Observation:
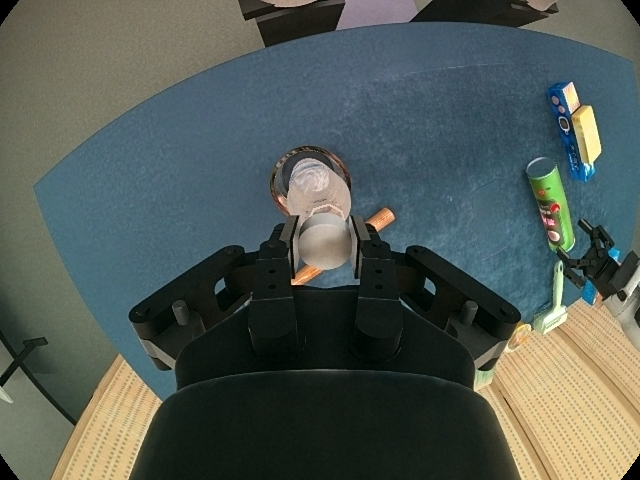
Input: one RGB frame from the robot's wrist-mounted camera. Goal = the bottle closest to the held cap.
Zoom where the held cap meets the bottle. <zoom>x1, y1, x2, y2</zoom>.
<zoom>280, 170, 390, 280</zoom>
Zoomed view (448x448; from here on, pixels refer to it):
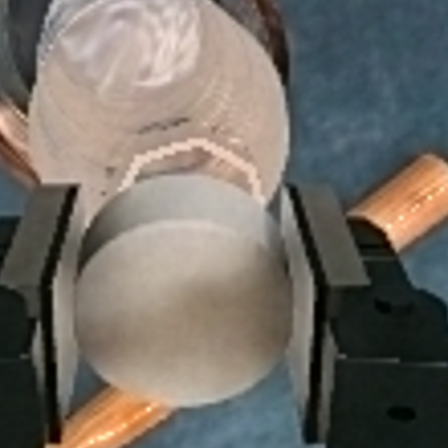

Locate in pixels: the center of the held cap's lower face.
(182, 267)

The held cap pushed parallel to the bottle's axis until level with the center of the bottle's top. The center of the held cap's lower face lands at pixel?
(176, 245)

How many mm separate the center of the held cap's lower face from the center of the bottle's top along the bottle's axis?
10 mm

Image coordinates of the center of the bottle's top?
(189, 216)

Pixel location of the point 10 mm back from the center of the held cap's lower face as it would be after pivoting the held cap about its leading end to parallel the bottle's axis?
(189, 293)

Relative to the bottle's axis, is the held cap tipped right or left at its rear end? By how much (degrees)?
8° left

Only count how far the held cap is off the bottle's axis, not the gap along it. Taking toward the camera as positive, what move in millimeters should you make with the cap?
4 mm

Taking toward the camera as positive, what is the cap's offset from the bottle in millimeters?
-4 mm

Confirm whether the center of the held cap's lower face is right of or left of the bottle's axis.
Left

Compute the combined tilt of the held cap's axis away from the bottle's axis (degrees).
12
